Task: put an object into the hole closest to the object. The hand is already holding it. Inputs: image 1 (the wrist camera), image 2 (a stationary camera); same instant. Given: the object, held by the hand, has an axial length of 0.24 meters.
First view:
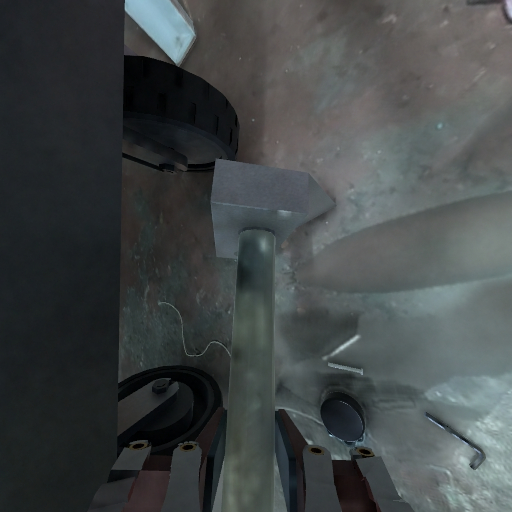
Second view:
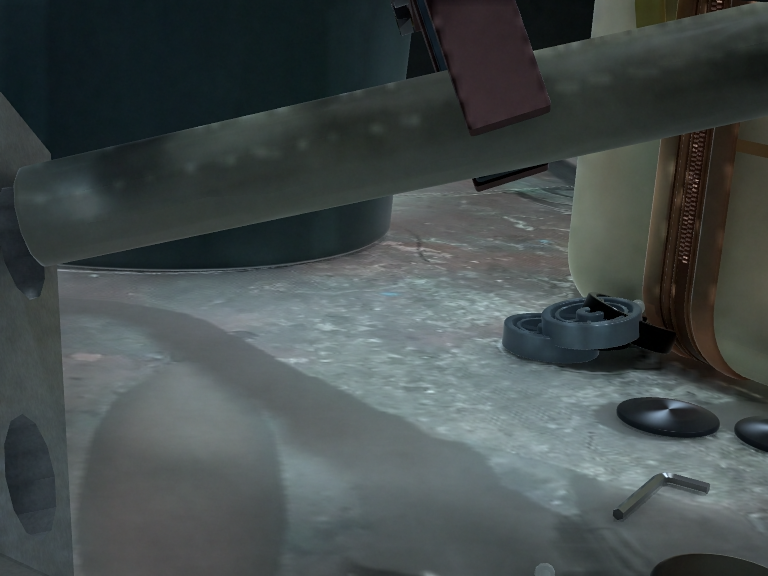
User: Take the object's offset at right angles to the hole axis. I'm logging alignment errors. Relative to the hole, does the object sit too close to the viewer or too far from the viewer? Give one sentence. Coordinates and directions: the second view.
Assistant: It sits too far from the viewer.
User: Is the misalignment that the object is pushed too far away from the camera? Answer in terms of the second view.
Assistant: Yes
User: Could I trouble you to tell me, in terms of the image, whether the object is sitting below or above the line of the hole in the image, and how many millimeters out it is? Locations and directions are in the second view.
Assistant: Above, 6 mm
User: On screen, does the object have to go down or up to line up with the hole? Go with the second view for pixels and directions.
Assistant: Down
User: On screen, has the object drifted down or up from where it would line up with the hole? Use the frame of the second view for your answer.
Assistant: Up
